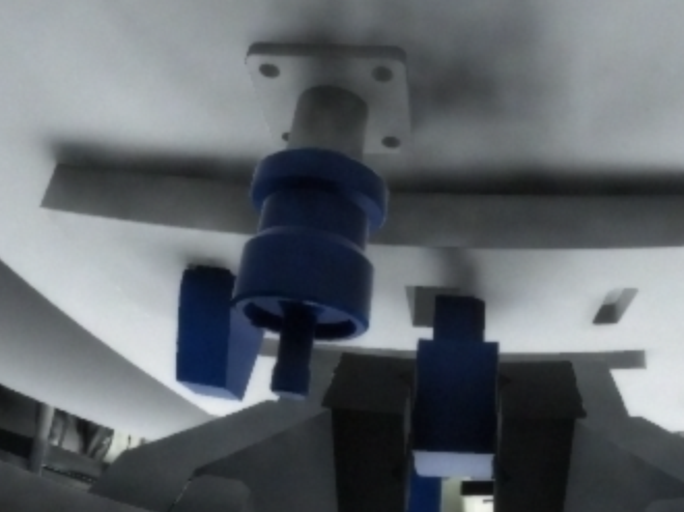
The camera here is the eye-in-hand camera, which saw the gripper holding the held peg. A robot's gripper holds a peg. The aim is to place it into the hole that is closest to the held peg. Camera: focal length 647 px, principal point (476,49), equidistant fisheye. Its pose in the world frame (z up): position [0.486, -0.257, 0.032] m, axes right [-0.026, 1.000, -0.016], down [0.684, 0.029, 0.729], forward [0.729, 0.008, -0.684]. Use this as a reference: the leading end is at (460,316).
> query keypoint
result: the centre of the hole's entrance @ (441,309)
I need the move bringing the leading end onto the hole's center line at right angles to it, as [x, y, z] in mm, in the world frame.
[0.0, -3.2, 0.0]
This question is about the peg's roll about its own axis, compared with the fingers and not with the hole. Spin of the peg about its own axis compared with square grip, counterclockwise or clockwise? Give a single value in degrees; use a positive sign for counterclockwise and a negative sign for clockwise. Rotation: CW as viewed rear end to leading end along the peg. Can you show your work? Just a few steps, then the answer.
Across its leading end, its midline runs from (437,315) to (484,317)
Square in the fingers, that would run from (437,315) to (484,317)
So it's rolled about 0°
Answer: 0
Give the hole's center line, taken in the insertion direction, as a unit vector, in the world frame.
[0.00, 0.00, -1.00]
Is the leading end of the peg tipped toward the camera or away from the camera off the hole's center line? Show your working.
If it were straight, the peg would be seen about 70° from end-on
It's seen about 66° from end-on
Its rear end leans 70 - 66 = 4° toward the camera, so its leading end points away from the camera
Answer: Away
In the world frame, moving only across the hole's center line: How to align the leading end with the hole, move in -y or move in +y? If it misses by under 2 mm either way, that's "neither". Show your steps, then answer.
Move right ≈ -3.2 mm, along [0.02, 1.00, 0.00]
Move away from the camera ≈ 0.1 mm, along [1.00, -0.02, 0.00]
y: -3.2 × 1.0 + 0.1 × -0.02 = -3.2 mm
Answer: -y
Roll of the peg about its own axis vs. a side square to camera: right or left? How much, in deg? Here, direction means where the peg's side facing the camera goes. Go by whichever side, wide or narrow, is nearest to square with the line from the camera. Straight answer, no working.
Left, 1°
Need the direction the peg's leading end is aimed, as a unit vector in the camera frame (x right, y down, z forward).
[0.03, -0.67, 0.74]
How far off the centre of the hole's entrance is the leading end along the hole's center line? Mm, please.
1.1 mm
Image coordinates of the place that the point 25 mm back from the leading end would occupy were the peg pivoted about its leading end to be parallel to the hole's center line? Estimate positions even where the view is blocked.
(456,465)
